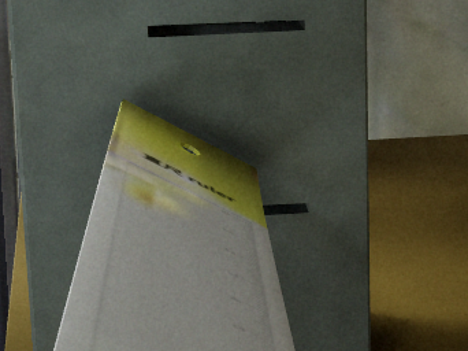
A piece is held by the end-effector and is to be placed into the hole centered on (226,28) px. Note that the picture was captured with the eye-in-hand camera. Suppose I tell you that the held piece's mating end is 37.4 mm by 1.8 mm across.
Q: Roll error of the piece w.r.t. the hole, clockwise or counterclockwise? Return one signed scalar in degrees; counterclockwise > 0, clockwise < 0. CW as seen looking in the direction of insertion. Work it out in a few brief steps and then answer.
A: Across its leading end, its midline runs from (122, 100) to (255, 170)
Matched to the hole, that would run from (113, 139) to (265, 132)
So it's rolled about 31° clockwise
=> -31

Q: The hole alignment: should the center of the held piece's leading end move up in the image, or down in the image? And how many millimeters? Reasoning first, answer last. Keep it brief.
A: Leading end at (189, 135), hole at (226, 28)
Gap along the axis ≈ 2.5 mm
Pushed straight in, it lands at (189, 133)
Its miss has a component of 104.5 px down in the image
Scale that way ≈ 3.97 px/mm
Offset = 104.5 / 3.97 = 26.3 mm
=> 26.3 mm up

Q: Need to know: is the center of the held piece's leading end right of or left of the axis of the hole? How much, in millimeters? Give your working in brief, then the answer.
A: Leading end at (189, 135), hole at (226, 28)
Gap along the axis ≈ 2.5 mm
Pushed straight in, it lands at (189, 133)
Its miss has a component of 37.6 px left
Scale that way ≈ 4.05 px/mm
Offset = 37.6 / 4.05 = 9.3 mm
=> 9.3 mm left

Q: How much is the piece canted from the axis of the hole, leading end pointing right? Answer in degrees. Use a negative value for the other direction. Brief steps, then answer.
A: Leading end at (189, 135)
50 mm back along its center line: (190, 206)
If it were straight, that would be at (192, 204)
The difference has a component of 1.7 px left
At about 5.1 px/mm, that's 1.7 / 5.1 = 0.3 mm
Its rear end leans asin(0.3 / 50) = 0° that way
=> 0
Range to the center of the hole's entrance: 24.1 cm
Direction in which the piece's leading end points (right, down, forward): [-0.05, -0.17, 0.98]
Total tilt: 1°
